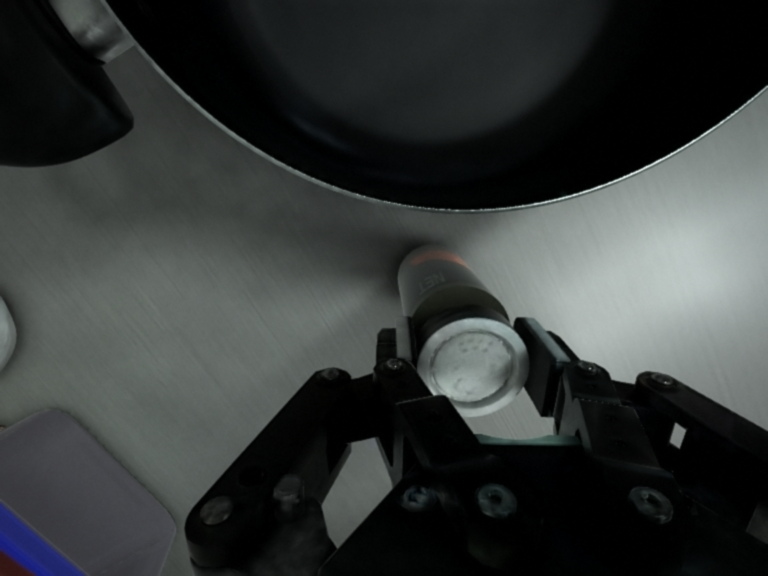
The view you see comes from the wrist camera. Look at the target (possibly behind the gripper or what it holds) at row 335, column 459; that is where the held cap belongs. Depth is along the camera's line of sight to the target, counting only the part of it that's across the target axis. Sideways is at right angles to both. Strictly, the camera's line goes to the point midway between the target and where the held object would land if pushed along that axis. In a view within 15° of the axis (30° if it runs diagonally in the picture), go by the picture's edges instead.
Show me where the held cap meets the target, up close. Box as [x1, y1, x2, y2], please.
[330, 260, 550, 480]
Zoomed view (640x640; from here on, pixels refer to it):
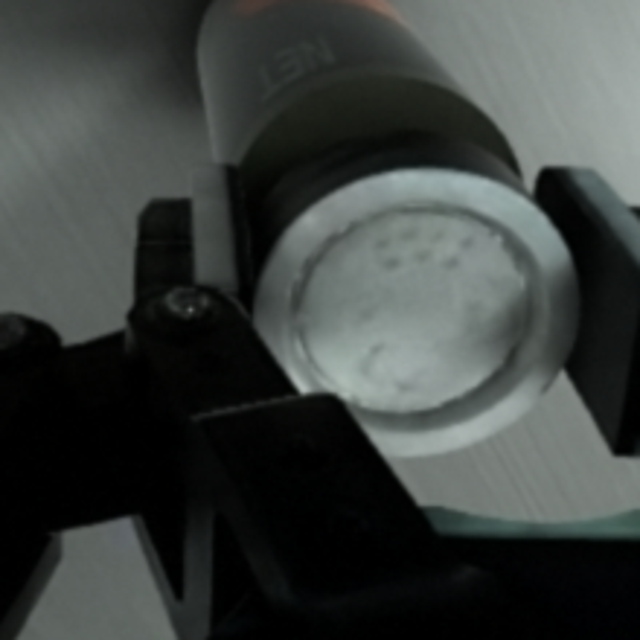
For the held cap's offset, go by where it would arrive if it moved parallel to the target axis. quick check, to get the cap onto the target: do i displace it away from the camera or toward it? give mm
toward the camera, 5 mm
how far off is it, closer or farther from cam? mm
farther, 5 mm
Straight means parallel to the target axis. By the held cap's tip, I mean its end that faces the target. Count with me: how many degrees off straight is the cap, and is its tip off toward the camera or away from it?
3.8 degrees, toward the camera.
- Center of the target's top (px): (376, 218)
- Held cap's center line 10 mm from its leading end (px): (409, 310)
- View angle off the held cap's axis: 31.7°
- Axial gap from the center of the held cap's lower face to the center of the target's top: 5 mm
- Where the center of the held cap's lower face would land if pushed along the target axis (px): (386, 253)
